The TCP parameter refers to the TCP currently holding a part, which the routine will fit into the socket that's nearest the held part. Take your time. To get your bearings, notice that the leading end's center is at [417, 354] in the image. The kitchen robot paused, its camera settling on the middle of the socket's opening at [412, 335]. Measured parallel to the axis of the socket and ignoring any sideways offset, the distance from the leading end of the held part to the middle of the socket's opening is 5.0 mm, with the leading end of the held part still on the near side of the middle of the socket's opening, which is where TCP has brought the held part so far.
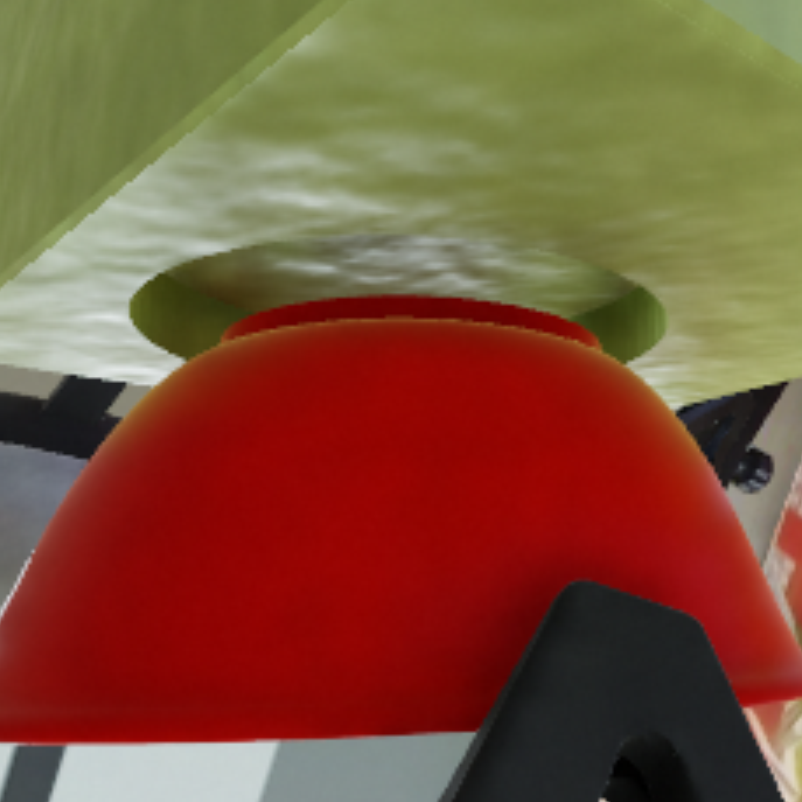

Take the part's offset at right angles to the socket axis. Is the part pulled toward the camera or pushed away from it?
pulled
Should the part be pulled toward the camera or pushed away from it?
pushed
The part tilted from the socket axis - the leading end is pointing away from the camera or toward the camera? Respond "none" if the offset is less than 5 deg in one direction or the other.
none
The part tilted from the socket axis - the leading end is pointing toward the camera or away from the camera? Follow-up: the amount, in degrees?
toward, 1 deg
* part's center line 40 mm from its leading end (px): [413, 635]
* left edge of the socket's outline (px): [136, 330]
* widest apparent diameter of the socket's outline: 536 px
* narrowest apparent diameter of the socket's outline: 160 px
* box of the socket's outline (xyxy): [130, 235, 666, 395]
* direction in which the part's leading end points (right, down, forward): [-0.03, -0.97, 0.25]
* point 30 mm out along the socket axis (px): [409, 530]
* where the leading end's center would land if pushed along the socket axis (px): [417, 322]
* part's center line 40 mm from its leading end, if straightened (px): [414, 635]
